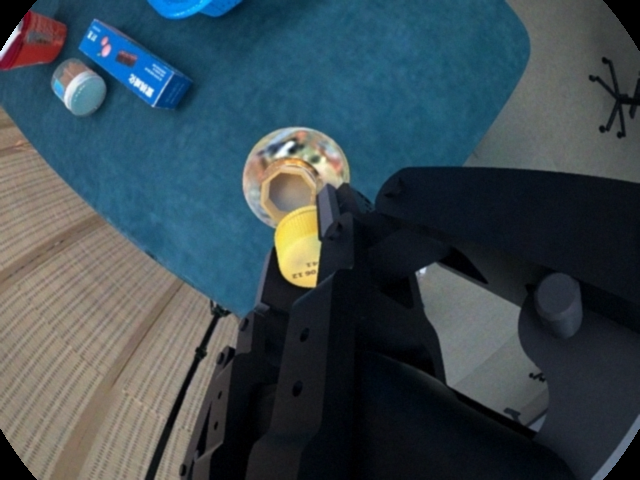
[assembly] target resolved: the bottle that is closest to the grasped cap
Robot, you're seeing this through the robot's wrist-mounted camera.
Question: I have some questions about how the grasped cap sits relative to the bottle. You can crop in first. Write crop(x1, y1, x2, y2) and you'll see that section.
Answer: crop(210, 140, 400, 330)
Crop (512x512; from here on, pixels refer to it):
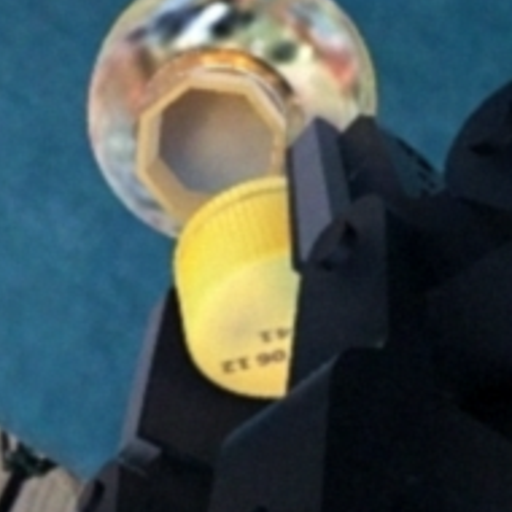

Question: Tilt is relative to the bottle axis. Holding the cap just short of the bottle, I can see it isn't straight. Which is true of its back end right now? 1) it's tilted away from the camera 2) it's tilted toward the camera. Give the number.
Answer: 1

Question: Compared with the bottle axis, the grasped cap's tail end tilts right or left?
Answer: Right

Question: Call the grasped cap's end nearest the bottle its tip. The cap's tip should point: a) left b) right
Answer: b

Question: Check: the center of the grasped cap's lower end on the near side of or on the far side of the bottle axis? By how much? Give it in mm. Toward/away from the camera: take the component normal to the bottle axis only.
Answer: 12 mm to the far side

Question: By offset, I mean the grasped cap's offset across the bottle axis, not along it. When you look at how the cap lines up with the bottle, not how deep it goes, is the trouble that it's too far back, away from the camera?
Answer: Yes
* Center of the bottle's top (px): (209, 153)
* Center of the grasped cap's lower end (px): (271, 257)
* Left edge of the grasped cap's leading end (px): (174, 254)

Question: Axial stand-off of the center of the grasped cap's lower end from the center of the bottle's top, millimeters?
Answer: Can't tell exactly from nearly end-on: roughly 4 to 16 mm. A look from the side would help.
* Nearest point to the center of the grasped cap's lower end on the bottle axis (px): (204, 164)
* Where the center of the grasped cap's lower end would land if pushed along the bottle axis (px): (272, 241)
